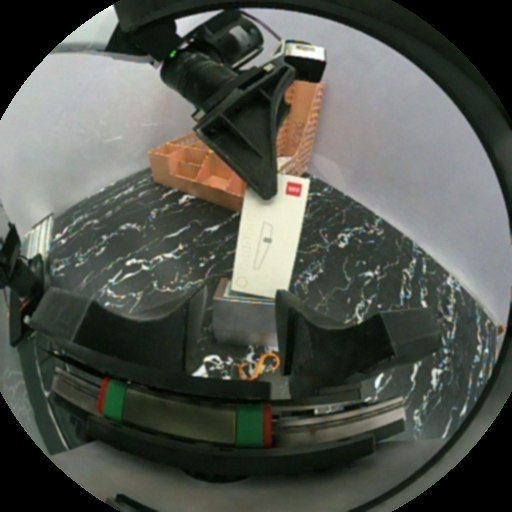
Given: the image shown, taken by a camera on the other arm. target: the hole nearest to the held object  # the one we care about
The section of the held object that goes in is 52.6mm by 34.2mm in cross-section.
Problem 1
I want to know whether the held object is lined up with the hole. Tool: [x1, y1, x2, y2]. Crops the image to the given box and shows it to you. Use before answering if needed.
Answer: [160, 140, 350, 330]
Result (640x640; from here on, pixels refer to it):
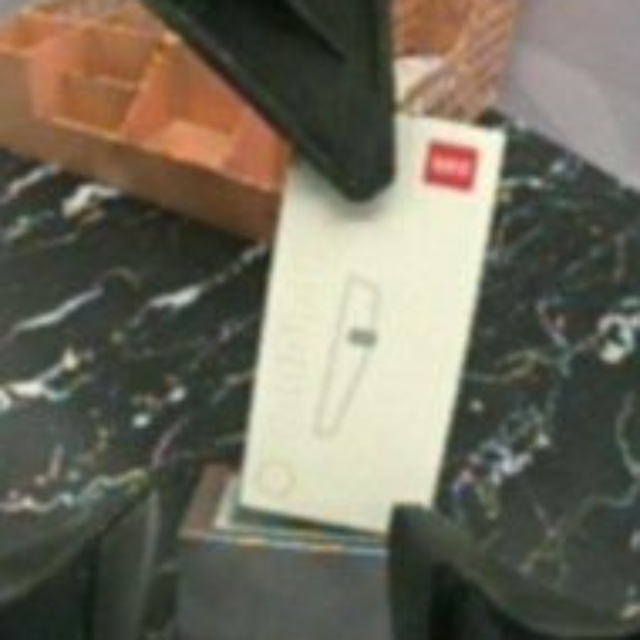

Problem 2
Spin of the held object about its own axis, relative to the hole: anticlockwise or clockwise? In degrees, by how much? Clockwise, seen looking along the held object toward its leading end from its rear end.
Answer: clockwise, 8 degrees

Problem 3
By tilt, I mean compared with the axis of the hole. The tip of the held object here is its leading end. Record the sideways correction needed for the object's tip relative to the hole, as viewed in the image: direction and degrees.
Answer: Right, 3°

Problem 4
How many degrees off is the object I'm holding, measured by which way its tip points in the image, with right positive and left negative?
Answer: -3°

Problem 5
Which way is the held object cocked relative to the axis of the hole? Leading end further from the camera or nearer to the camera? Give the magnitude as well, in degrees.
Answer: further, 1 degree

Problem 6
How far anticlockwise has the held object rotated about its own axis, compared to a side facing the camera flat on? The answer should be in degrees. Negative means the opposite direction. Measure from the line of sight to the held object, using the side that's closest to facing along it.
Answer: -1

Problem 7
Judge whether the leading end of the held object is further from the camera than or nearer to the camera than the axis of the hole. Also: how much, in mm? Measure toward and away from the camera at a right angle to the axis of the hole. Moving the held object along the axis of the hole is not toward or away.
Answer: Unclear from this view: probably between 9.0 mm nearer and 3.0 mm further. A closer look or another angle would help.

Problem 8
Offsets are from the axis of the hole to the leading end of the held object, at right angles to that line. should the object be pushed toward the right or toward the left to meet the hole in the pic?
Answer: toward the left

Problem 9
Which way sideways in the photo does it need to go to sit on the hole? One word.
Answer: left
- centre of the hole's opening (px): (322, 508)
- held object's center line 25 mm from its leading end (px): (349, 422)
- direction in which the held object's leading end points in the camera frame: [-0.16, 0.95, 0.25]
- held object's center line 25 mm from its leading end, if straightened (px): (345, 421)
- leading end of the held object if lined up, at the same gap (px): (324, 491)
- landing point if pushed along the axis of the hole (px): (333, 517)
